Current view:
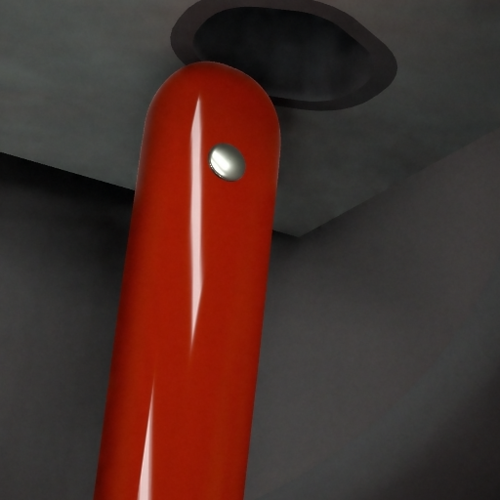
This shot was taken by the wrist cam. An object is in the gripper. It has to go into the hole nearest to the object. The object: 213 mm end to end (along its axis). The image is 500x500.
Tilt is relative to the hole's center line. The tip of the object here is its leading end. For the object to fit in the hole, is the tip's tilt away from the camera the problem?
Yes
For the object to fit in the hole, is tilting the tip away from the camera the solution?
No
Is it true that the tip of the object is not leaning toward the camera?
Yes
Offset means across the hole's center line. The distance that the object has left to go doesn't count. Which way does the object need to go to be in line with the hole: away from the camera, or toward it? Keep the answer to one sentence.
It needs to go toward the camera.
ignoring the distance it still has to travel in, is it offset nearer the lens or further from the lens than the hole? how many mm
further from the lens, 3 mm
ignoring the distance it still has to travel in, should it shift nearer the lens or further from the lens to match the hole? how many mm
nearer the lens, 3 mm
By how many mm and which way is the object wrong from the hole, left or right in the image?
8 mm left
